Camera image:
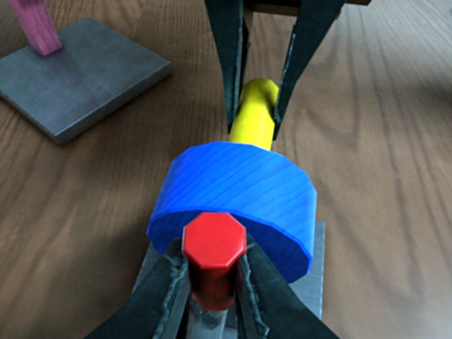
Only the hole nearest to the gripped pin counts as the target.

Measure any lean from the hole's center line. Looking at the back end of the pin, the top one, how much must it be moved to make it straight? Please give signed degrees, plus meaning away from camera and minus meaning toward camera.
-2°

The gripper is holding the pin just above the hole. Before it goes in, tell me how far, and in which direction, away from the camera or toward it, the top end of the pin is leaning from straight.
2 degrees, away from the camera
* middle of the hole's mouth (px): [209, 316]
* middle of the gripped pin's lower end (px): [216, 314]
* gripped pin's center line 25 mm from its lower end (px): [215, 288]
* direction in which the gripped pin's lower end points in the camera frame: [-0.01, 0.64, 0.77]
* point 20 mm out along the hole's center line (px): [207, 298]
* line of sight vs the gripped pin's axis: 17 degrees
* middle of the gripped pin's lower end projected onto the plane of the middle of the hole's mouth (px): [216, 316]
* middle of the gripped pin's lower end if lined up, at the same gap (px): [209, 314]
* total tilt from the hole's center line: 2 degrees
